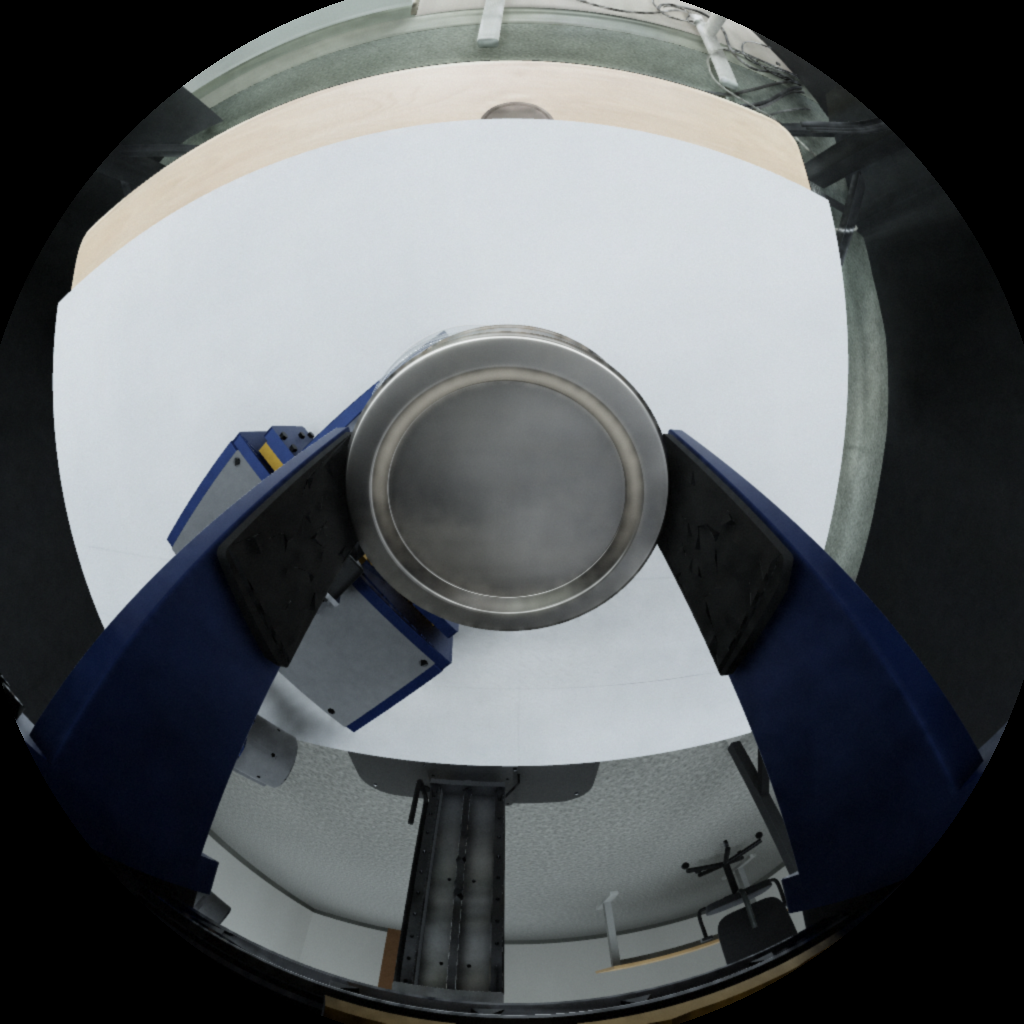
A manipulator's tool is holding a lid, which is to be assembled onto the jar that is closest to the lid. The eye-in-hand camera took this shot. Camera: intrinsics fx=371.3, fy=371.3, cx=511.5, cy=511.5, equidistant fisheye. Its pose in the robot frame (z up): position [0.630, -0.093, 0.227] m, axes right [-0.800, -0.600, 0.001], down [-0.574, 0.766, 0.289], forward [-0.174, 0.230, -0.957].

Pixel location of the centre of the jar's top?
(463, 438)
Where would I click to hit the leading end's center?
(507, 473)
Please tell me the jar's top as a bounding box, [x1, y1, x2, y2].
[362, 331, 573, 541]
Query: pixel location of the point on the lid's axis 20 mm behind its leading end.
(505, 510)
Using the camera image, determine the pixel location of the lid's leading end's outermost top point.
(506, 324)
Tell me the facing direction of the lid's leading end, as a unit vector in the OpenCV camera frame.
[0.01, -0.47, 0.88]
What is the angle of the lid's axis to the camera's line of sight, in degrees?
22.0°
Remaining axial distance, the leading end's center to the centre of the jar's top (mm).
Unclear from nearly end-on: about 1 to 12 mm. A side view would settle it.
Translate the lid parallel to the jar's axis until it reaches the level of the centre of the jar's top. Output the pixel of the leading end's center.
(508, 466)
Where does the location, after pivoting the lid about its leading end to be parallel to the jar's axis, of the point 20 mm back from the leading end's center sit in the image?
(506, 492)
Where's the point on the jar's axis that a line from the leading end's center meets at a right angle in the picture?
(458, 442)
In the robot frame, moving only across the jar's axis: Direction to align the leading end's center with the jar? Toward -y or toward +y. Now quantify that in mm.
+y, 1.1 mm
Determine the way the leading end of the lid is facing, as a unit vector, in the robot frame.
[0.10, -0.16, -0.98]
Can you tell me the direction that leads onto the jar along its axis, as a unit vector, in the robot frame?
[0.00, 0.00, -1.00]
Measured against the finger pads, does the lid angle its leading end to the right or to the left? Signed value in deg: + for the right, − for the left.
-0.1
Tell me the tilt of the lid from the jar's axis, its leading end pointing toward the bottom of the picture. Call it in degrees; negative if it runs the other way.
-11.1
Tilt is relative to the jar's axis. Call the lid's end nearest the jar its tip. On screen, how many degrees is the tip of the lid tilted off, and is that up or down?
11.1°, up
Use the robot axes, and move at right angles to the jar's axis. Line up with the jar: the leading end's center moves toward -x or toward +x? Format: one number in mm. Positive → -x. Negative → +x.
-14.7
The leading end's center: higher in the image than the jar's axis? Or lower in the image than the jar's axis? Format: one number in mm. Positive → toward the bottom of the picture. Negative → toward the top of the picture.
7.9
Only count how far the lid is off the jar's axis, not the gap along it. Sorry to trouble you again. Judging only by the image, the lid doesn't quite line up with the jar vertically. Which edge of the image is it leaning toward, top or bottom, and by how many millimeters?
Bottom, 7.9 mm
